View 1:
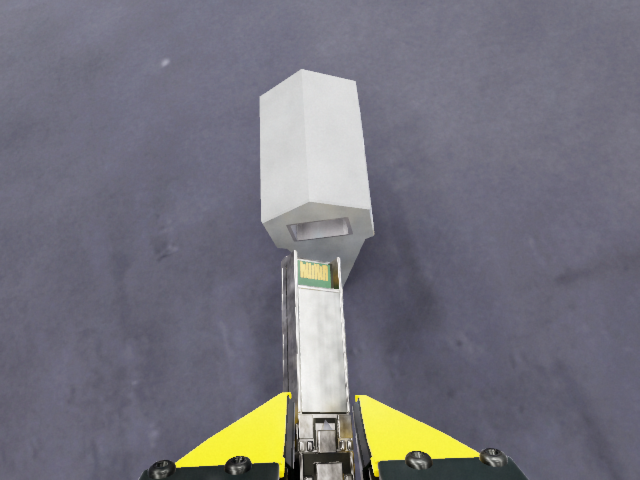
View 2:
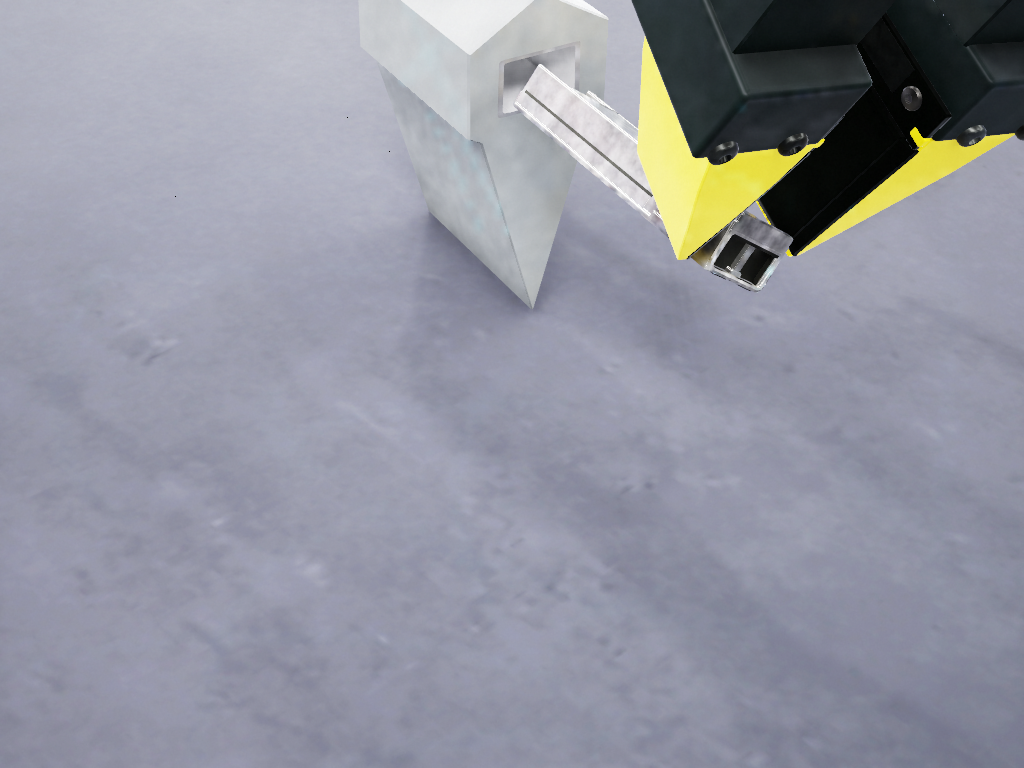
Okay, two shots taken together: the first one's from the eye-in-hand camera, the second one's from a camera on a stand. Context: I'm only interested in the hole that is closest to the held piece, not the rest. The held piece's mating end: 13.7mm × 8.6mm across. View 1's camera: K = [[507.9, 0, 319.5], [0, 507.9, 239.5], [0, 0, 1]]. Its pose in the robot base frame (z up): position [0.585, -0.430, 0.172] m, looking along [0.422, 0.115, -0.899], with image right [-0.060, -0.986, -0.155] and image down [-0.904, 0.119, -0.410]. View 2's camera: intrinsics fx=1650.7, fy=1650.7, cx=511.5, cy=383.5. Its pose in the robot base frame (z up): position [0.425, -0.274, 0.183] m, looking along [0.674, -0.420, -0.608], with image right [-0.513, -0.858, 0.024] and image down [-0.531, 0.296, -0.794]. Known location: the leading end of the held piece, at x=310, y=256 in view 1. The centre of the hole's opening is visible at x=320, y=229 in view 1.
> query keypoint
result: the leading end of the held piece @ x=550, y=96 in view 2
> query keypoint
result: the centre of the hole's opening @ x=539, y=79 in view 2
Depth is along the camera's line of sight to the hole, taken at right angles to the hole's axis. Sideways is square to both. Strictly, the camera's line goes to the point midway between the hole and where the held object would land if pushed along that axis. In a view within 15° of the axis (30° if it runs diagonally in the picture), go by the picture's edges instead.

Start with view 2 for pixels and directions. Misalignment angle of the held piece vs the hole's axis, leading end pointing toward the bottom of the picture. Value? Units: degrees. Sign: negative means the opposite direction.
-0.8

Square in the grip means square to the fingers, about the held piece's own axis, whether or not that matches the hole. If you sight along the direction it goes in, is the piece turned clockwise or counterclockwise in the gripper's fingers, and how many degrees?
Clockwise, 26.5 degrees

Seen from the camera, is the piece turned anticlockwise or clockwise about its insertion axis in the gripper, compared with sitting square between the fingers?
Clockwise

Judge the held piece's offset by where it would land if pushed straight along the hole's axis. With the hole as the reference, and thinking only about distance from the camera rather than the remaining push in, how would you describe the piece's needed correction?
Further from the camera

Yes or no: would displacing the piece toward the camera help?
No

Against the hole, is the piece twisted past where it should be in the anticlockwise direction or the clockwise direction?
clockwise

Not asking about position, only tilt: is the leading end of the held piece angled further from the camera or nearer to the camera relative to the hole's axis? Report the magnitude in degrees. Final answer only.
further, 0.5°

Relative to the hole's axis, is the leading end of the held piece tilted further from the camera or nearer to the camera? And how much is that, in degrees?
further, 0.5°
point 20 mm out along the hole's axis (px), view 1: x=324, y=300
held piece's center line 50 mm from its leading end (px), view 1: x=319, y=464
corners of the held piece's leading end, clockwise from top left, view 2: x=536, y=60, x=589, y=89, x=563, y=131, x=509, y=103
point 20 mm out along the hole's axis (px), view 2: x=602, y=128
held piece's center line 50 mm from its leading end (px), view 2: x=721, y=237
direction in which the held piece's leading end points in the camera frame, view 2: [-0.50, -0.54, 0.68]
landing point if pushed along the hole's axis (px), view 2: x=525, y=77
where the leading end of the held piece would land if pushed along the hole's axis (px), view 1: x=309, y=229
